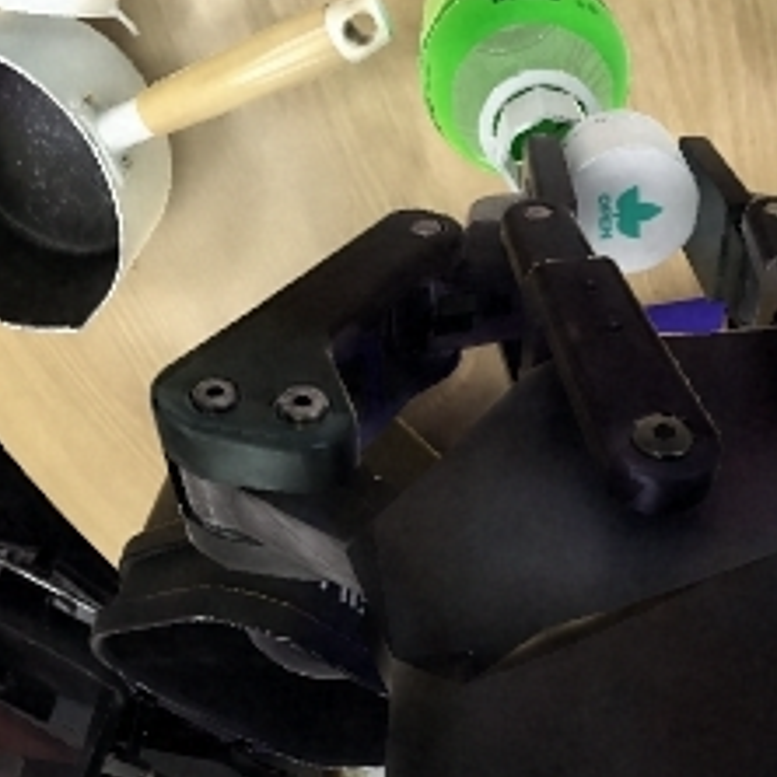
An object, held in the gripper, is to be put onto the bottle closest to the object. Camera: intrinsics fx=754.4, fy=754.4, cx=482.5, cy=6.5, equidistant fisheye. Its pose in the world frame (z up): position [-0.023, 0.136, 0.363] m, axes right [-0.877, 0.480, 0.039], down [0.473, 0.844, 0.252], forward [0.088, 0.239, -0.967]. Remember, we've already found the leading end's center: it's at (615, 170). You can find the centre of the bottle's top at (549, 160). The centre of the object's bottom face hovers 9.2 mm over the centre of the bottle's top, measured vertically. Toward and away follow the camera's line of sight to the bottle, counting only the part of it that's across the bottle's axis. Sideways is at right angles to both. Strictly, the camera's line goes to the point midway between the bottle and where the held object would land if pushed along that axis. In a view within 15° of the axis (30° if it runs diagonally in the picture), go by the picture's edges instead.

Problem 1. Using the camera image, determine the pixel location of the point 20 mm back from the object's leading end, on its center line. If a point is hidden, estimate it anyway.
(629, 212)

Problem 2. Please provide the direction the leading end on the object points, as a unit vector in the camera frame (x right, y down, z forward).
[0.01, -0.22, 0.98]

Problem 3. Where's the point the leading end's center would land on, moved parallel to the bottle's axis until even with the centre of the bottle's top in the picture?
(607, 153)

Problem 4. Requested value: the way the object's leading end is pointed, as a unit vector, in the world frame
[-0.03, 0.06, -1.00]

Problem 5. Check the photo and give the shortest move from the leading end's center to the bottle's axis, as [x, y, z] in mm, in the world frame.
[12.8, -5.4, 0.0]

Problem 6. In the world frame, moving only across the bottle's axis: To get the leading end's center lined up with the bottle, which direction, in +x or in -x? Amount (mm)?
+x, 12.8 mm

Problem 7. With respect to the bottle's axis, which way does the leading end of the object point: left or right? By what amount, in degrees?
Right, 2 deg

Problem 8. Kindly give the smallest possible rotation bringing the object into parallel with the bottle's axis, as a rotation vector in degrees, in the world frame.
[-3, -2, 0]

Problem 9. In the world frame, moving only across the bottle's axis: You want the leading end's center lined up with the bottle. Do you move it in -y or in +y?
-y

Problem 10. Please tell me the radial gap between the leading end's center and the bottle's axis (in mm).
13.9 mm
